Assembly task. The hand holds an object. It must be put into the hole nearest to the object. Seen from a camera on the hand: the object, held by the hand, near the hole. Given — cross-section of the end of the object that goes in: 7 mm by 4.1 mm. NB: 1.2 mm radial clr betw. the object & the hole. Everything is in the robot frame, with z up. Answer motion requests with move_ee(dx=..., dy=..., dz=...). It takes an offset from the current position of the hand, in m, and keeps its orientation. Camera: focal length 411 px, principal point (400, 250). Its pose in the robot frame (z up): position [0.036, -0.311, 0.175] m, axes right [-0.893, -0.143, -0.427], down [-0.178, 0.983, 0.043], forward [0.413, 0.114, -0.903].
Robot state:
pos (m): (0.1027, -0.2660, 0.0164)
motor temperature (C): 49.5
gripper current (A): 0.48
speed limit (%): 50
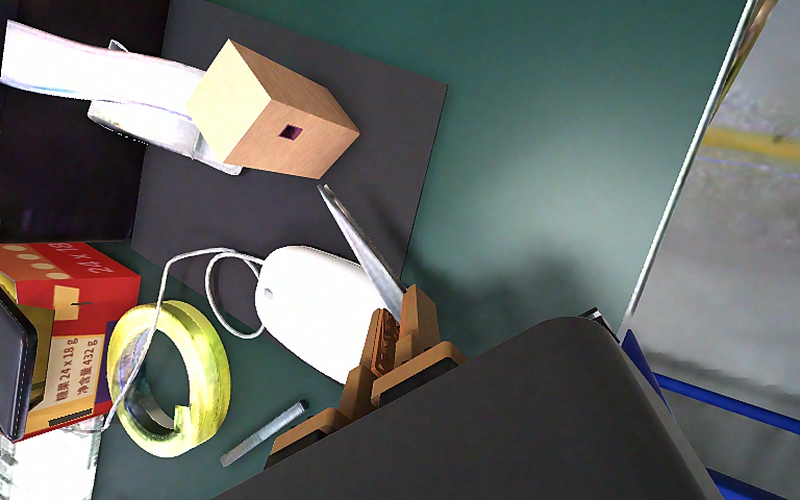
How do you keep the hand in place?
move_ee(dx=0.0000, dy=0.0000, dz=0.0000)
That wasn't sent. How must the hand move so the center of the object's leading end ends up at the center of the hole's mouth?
move_ee(dx=0.0236, dy=-0.0220, dz=-0.0034)
